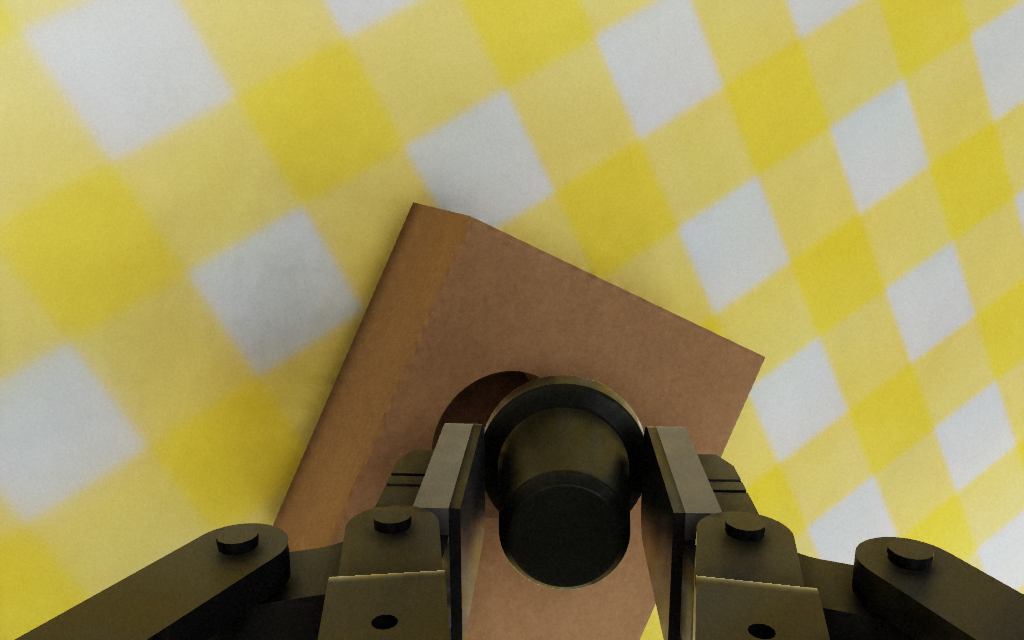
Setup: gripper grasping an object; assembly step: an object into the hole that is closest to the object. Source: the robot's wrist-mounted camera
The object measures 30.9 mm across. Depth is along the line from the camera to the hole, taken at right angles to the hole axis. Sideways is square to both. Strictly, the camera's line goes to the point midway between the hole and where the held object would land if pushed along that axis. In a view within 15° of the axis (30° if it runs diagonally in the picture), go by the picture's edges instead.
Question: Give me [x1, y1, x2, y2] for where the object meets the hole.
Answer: [290, 170, 760, 640]
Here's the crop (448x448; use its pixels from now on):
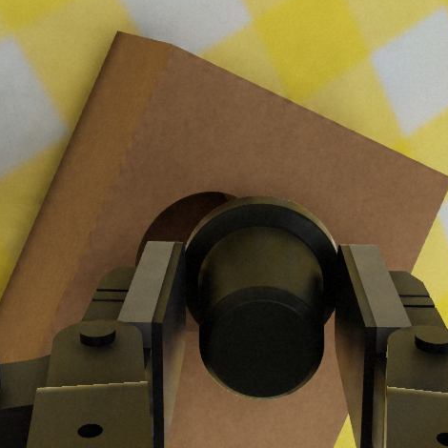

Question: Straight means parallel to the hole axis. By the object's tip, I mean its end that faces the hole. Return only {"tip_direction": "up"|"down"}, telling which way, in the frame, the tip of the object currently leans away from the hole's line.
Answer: {"tip_direction": "up"}

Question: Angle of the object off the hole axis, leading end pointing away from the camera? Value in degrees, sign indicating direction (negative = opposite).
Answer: +19

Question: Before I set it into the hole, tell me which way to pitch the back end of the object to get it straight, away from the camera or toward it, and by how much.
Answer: Away from the camera by 19°
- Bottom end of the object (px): (260, 267)
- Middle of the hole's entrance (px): (204, 262)
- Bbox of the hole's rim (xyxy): [134, 192, 270, 331]
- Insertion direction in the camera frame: [-0.39, -0.19, 0.90]
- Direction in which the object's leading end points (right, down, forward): [0.05, -0.25, 0.97]
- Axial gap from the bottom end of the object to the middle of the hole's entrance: 18.8 mm
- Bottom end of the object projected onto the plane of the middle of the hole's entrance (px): (222, 239)
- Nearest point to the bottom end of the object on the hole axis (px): (241, 292)
